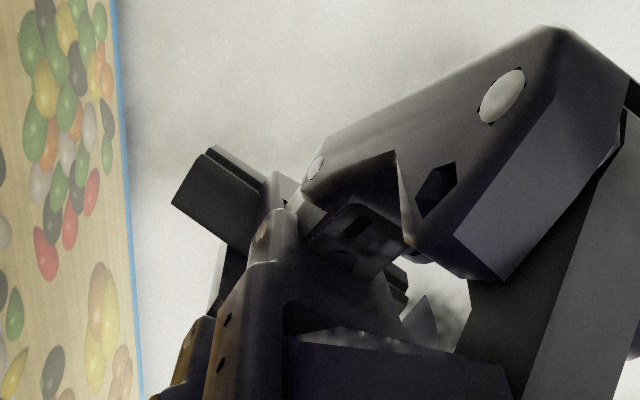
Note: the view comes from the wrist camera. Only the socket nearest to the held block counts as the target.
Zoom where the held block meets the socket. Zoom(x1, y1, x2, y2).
zoom(170, 10, 560, 400)
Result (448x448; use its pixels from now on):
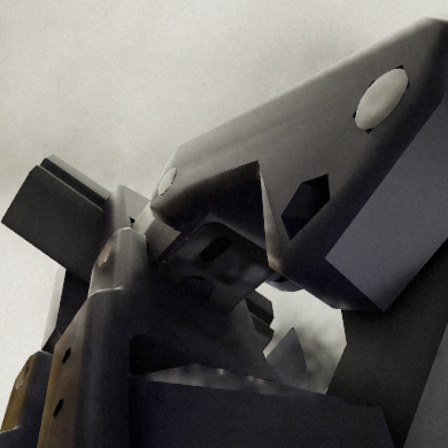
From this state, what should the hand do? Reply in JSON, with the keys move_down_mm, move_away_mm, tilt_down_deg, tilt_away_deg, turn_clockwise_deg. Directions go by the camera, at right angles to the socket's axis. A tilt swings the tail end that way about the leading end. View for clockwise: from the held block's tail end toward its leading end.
{"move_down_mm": 5.4, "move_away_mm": -10.7, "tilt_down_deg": 3, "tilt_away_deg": -7, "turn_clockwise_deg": -1}
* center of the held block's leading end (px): [253, 345]
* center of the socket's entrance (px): [273, 383]
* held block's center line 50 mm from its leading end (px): [86, 232]
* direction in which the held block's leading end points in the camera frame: [0.82, 0.56, 0.07]
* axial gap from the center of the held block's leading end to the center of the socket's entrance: 3.9 mm
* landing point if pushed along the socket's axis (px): [266, 352]
